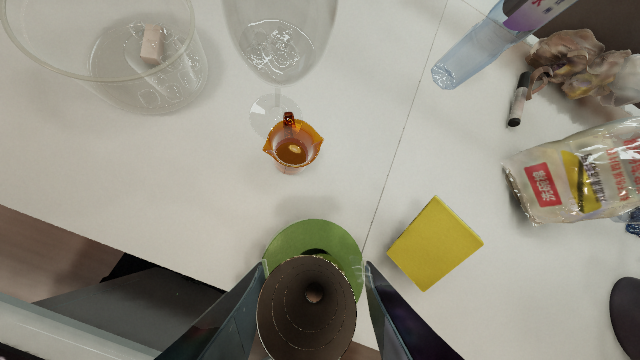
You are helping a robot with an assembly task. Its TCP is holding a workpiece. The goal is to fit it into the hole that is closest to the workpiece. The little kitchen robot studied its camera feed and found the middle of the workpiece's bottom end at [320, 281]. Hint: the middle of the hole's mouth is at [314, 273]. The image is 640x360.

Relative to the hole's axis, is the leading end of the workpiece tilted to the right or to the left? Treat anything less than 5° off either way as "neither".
right
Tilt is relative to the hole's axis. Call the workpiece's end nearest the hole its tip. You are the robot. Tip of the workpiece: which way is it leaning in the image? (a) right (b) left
a
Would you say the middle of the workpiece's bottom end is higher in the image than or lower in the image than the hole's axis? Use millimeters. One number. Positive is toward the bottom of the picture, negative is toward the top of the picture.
2.4
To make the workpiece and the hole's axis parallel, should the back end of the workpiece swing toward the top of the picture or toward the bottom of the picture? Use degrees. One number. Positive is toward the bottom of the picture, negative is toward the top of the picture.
11
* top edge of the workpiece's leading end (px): [321, 253]
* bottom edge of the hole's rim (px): [314, 300]
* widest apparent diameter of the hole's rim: 53 px
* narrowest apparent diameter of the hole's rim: 47 px
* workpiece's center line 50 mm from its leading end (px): [317, 287]
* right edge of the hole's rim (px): [338, 272]
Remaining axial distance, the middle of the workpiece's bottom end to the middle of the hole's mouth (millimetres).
Hard to tell from this far: about 5 to 30 mm. A closer look would settle it.
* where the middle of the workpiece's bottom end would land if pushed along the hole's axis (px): [316, 276]
